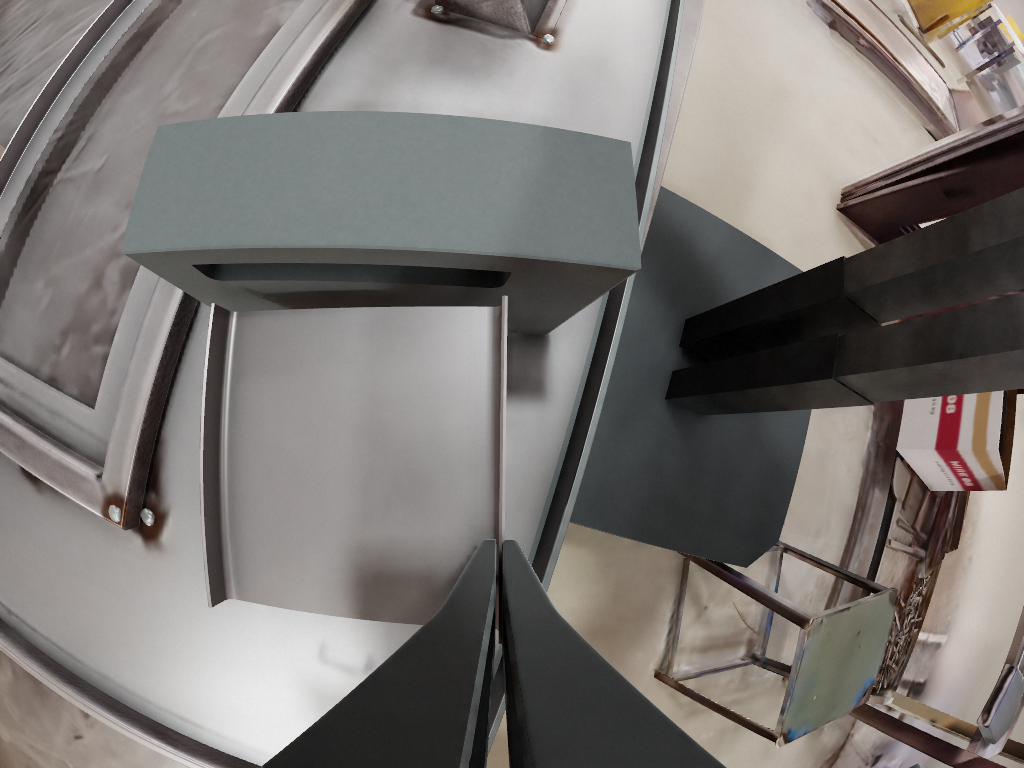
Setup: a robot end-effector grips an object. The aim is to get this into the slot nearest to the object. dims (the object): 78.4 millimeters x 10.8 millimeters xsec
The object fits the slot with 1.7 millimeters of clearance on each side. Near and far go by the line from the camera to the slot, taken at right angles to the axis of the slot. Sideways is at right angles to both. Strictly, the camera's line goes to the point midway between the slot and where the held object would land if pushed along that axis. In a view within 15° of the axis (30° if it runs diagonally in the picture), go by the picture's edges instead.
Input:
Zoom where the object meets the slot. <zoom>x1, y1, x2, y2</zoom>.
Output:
<zoom>80, 90, 700, 710</zoom>
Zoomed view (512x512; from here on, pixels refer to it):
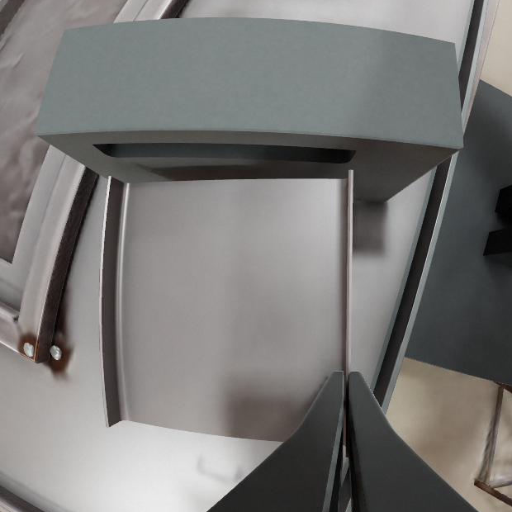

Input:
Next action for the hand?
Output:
Turn the object 10° clockwise, as seen from its tail end. Move the object 2 mm left. Then guide it straight in.

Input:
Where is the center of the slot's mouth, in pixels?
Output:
(219, 151)

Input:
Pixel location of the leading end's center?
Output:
(222, 175)

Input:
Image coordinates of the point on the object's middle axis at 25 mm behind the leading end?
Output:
(217, 259)

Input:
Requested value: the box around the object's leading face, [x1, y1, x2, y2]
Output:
[108, 169, 353, 183]

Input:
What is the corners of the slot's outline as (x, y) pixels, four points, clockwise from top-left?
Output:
(91, 144), (356, 150), (348, 164), (109, 157)

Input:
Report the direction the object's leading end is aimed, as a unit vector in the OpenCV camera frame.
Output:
[0.01, -0.99, 0.11]

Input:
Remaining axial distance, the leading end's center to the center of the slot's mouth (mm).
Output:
8 mm

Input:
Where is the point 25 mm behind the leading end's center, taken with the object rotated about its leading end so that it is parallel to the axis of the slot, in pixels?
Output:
(217, 259)

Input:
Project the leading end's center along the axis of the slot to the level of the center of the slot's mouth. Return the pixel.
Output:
(224, 151)
